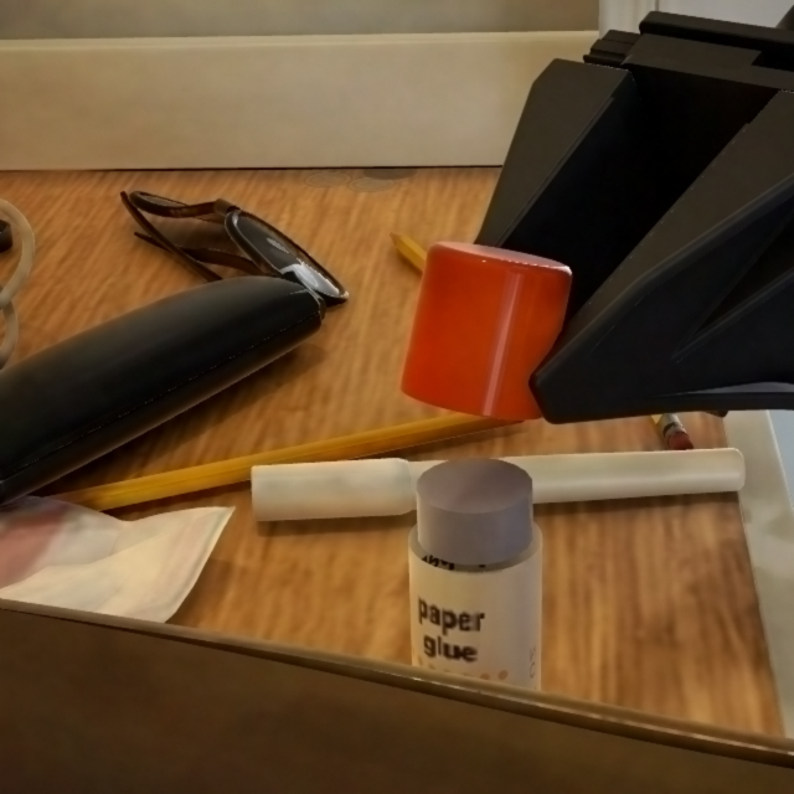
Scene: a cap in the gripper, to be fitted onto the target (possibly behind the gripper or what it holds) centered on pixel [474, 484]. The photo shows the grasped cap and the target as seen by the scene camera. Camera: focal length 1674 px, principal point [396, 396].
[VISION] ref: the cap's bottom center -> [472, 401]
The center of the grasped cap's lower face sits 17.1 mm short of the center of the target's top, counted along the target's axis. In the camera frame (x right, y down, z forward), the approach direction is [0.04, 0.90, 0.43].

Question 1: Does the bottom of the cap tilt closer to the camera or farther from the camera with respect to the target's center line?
Closer
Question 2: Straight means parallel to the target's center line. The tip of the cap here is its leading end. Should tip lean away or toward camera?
away
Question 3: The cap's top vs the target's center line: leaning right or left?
Right
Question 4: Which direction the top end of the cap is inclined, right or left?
It is inclined to the right.
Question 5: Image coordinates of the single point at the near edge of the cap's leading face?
[476, 416]
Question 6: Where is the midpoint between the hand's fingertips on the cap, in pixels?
[476, 382]
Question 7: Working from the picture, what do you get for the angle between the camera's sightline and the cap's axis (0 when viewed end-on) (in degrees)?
80°
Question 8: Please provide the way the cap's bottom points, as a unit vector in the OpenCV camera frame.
[-0.17, 0.97, 0.17]
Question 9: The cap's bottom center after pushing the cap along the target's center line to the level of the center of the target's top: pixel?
[473, 484]
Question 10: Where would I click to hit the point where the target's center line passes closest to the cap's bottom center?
[472, 402]
